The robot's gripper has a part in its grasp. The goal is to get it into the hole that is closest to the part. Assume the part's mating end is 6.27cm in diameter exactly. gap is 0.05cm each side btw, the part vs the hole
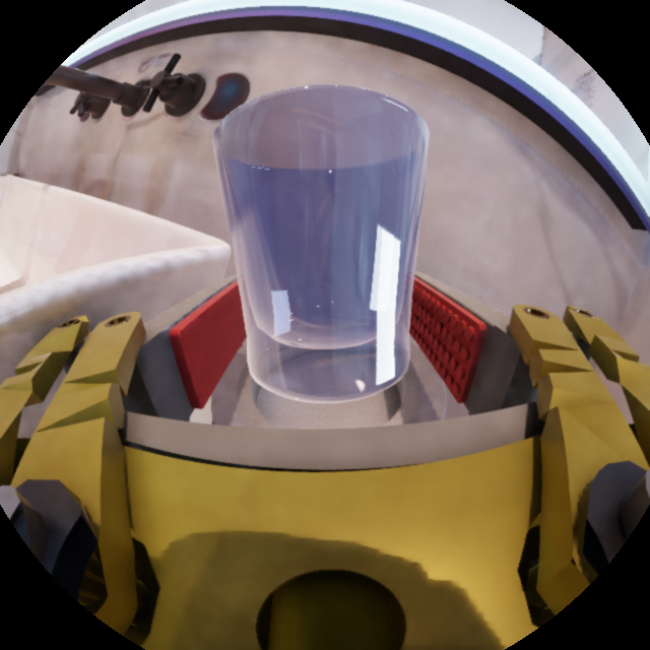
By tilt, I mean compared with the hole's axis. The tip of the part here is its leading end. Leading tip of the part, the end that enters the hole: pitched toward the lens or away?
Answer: Toward the lens
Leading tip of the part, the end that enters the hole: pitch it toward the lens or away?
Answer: Away
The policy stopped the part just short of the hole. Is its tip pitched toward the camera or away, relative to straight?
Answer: Its tip is pitched toward the camera.
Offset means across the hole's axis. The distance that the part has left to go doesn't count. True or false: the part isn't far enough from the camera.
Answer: False
